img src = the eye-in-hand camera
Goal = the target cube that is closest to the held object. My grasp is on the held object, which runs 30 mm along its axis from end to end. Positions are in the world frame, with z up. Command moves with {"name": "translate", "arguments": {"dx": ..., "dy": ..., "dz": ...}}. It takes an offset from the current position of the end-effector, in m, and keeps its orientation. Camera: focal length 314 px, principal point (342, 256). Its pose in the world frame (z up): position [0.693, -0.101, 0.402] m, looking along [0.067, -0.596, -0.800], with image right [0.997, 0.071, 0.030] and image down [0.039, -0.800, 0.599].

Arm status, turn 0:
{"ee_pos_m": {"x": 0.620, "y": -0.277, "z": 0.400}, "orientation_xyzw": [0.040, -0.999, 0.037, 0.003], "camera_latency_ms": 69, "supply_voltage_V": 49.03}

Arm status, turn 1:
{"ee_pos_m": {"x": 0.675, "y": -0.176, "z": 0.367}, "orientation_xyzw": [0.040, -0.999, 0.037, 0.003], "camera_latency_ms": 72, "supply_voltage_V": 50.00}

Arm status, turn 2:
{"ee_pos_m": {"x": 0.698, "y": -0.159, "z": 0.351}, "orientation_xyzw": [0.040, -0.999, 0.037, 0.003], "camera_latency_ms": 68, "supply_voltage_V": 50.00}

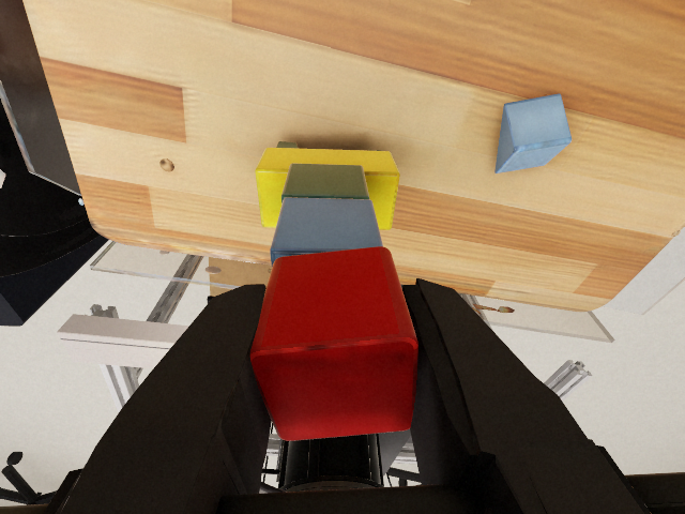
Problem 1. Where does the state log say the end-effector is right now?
{"x": 0.698, "y": -0.159, "z": 0.351}
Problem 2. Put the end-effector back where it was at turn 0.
{"name": "translate", "arguments": {"dx": -0.078, "dy": -0.118, "dz": 0.049}}
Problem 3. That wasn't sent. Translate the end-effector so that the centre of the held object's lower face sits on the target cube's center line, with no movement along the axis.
{"name": "translate", "arguments": {"dx": -0.003, "dy": -0.001, "dz": 0.000}}
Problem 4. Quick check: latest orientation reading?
[0.040, -0.999, 0.037, 0.003]
